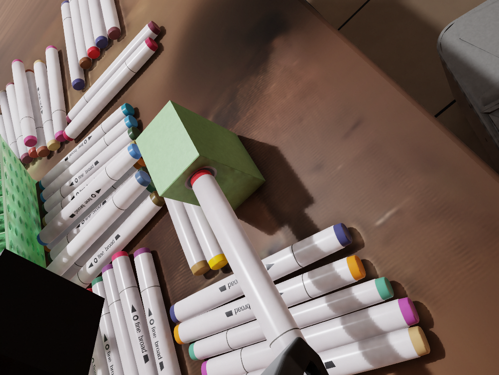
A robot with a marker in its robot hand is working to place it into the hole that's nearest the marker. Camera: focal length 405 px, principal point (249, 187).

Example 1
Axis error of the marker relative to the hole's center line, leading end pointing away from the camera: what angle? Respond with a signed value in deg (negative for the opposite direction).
5
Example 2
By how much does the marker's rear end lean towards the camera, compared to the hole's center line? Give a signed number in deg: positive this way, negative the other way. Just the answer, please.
5
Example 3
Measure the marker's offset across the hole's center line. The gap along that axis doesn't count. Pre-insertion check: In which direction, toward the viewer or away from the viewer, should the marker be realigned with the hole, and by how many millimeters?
Away from the viewer, 4 mm
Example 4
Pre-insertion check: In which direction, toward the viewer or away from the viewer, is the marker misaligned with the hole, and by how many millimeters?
Toward the viewer, 4 mm
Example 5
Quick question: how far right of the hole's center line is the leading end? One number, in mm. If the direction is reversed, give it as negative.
0
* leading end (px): (200, 177)
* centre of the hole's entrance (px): (201, 178)
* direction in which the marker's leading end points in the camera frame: [-0.43, -0.68, 0.59]
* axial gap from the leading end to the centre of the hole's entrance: 2 mm
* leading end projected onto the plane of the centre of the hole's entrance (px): (199, 175)
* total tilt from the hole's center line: 5°
